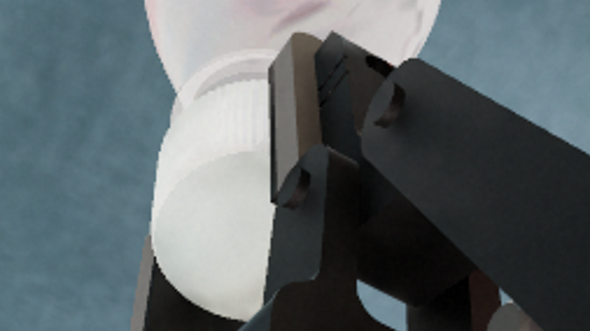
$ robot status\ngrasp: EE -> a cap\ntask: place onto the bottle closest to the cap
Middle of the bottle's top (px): (264, 134)
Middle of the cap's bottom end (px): (260, 166)
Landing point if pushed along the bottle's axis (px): (266, 132)

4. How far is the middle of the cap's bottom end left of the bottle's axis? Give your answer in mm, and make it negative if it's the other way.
-0.3
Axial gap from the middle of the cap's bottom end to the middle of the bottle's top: 8.3 mm

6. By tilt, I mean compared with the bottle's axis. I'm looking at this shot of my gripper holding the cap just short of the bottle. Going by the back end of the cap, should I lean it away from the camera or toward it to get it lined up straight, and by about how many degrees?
Away from the camera, 6°
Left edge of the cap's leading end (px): (159, 154)
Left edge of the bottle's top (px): (169, 117)
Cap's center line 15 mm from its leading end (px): (260, 227)
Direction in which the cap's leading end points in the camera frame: [-0.03, -0.37, 0.93]
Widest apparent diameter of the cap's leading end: 204 px
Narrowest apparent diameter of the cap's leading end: 169 px
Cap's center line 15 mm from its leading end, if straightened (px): (249, 235)
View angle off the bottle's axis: 41°
